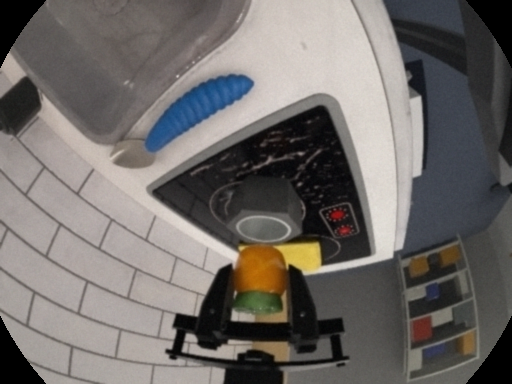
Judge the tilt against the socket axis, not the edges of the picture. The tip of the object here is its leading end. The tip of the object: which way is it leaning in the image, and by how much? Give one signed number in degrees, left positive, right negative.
2°
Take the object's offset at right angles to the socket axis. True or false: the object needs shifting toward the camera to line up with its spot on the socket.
True
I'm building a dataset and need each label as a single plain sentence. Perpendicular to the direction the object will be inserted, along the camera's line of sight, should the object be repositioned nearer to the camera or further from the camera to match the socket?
It should be repositioned nearer to the camera.
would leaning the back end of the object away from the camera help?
yes
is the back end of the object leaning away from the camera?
no
